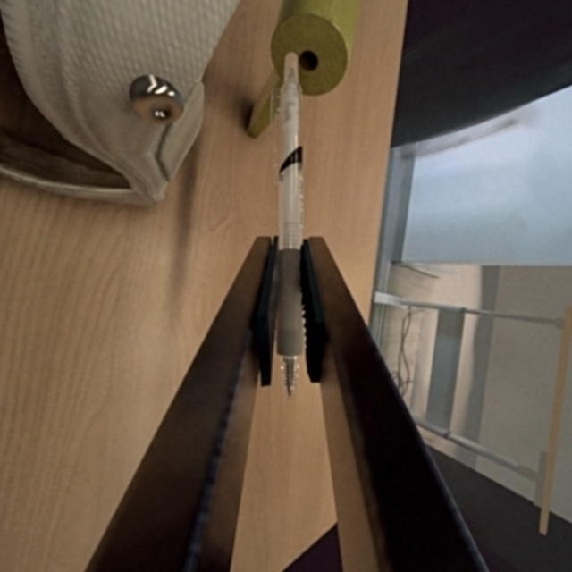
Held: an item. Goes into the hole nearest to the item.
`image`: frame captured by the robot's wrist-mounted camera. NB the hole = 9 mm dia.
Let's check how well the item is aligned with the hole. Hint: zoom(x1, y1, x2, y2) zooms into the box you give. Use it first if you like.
zoom(190, 0, 380, 190)
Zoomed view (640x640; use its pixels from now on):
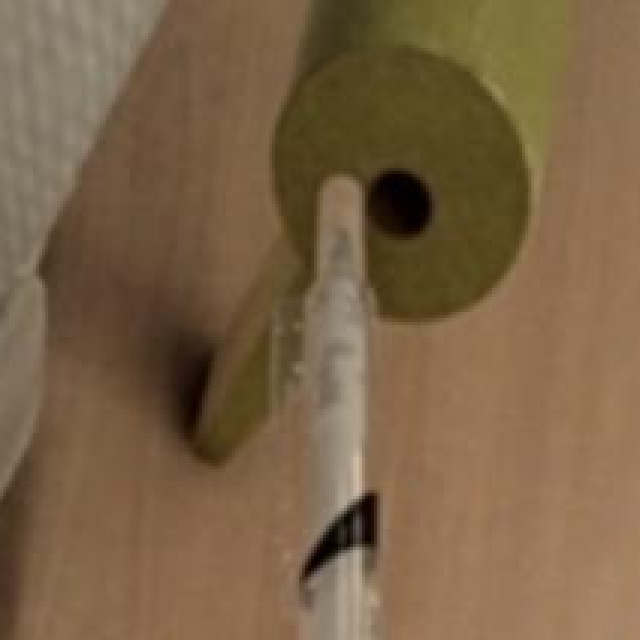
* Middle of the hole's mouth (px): (399, 206)
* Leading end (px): (340, 196)
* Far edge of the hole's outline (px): (391, 235)
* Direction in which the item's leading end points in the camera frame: [0.00, -1.00, 0.09]
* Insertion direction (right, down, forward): [0.22, -0.97, 0.08]
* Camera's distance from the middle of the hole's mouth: 15.8 cm
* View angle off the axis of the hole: 42 degrees
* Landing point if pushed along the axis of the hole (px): (355, 136)
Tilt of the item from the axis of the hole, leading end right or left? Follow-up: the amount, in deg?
12 degrees left
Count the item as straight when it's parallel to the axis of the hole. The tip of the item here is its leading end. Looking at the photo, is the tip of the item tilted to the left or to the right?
To the left.
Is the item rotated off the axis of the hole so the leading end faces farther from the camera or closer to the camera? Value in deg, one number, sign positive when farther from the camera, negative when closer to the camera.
3
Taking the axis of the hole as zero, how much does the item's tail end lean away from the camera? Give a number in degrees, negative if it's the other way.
-3
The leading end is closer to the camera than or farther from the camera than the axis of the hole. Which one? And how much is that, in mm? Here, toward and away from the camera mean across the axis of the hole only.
6.5 mm closer
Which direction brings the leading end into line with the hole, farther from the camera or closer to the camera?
Farther
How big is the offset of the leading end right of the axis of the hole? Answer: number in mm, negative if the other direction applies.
-8.1
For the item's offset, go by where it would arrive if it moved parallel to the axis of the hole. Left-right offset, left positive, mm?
8.1 mm
